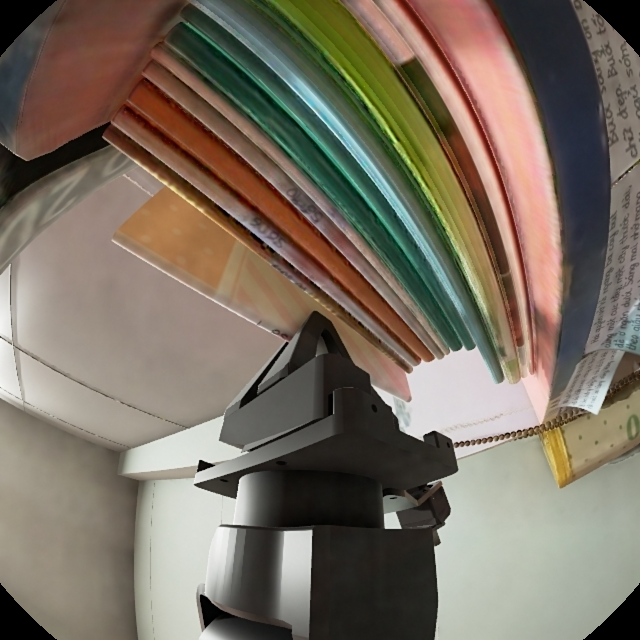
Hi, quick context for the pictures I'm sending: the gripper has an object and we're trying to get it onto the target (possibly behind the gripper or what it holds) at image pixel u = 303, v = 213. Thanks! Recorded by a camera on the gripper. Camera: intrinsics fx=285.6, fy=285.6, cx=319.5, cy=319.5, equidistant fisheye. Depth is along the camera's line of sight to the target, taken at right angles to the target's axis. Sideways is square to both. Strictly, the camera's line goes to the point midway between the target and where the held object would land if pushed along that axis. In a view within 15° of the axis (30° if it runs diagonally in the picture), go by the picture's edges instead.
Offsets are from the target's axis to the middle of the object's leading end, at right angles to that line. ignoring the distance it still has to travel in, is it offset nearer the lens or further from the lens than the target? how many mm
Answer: further from the lens, 9.2 mm
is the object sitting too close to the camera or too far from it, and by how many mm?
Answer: too far from the camera, 9.2 mm
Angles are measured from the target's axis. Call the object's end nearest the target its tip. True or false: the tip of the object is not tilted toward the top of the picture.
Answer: False
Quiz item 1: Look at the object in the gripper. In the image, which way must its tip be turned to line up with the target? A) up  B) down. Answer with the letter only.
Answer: B
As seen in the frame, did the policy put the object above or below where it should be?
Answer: Below
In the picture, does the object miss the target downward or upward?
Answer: It misses downward in the picture.
